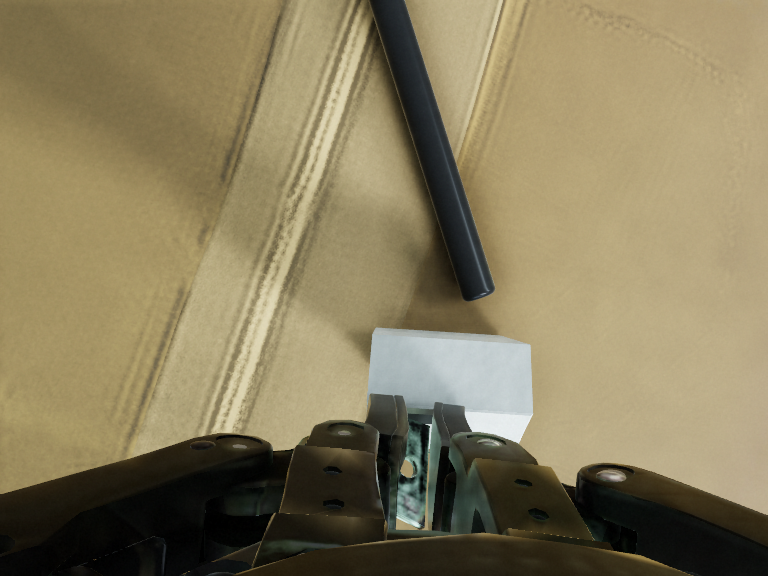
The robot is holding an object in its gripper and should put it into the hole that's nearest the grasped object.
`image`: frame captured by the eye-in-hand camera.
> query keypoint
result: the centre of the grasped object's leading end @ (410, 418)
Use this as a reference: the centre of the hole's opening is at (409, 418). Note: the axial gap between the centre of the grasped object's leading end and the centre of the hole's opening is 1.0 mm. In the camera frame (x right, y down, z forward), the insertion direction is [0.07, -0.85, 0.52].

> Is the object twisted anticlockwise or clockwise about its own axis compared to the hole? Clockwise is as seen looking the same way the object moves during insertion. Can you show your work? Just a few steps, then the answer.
Across its leading end, its midline runs from (391, 414) to (428, 421)
Matched to the hole, that would run from (390, 416) to (430, 419)
So it's rolled about 21° clockwise
=> clockwise
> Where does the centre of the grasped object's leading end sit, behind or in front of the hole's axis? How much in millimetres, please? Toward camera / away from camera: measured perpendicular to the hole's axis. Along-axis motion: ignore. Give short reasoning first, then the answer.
Leading end at (410, 418), hole at (409, 418)
Gap along the axis ≈ 1.0 mm
Pushed straight in, it lands at (410, 414)
Its miss has a component of 4.1 px toward the viewer
Scale that way ≈ 1.53 px/mm
Offset = 4.1 / 1.53 = 2.7 mm
=> 2.7 mm in front
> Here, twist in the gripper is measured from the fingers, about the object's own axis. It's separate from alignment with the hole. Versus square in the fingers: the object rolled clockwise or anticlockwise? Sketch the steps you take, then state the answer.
Across its leading end, its midline runs from (391, 414) to (428, 421)
Square in the fingers, that would run from (390, 416) to (430, 419)
So it's rolled about 20° clockwise
=> clockwise
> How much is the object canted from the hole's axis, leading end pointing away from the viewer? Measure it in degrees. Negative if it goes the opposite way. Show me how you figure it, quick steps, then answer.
If it were straight, the object would be seen about 68° from end-on
It's seen about 70° from end-on
Its back end leans 70 - 68 = 2° away from the viewer, so its leading end points toward the viewer
=> -2
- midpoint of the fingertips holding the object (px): (409, 440)
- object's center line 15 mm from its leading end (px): (406, 479)
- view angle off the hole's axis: 68°
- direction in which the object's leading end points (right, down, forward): [0.07, -0.86, 0.50]
